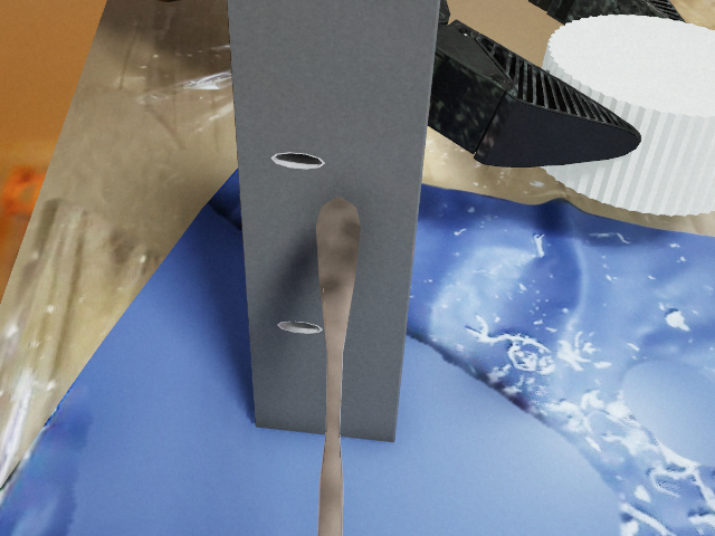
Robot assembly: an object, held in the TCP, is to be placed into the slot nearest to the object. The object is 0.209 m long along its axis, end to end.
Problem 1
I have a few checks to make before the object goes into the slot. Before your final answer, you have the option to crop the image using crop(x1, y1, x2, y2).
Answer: crop(220, 80, 460, 320)
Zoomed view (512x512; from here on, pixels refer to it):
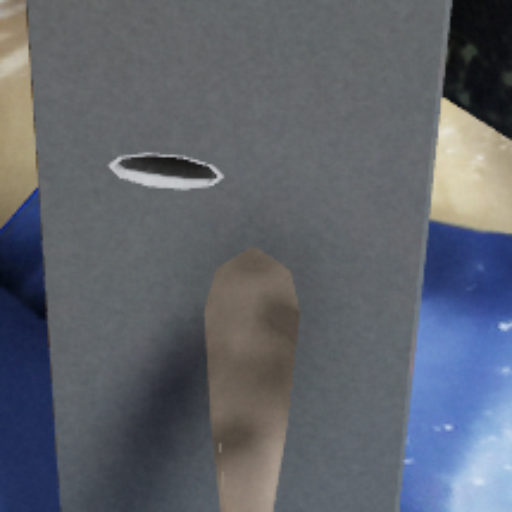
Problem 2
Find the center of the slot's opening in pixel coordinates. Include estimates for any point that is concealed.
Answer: (165, 171)
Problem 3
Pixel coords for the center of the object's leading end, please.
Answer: (253, 250)
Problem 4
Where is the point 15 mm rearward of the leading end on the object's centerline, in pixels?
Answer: (251, 354)
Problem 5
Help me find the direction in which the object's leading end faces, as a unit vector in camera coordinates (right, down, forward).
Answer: [0.00, -0.74, 0.68]
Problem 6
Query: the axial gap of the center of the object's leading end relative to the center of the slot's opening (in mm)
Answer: 10.6
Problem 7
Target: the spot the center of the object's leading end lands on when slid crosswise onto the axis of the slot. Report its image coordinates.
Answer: (148, 225)
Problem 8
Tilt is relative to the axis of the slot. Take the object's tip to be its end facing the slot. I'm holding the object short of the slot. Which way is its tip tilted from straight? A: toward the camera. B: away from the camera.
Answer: A
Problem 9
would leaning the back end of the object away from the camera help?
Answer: no
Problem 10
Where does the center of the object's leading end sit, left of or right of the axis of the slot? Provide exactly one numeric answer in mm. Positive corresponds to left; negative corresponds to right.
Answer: -11.1
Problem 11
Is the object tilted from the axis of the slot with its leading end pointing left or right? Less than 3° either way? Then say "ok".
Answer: left
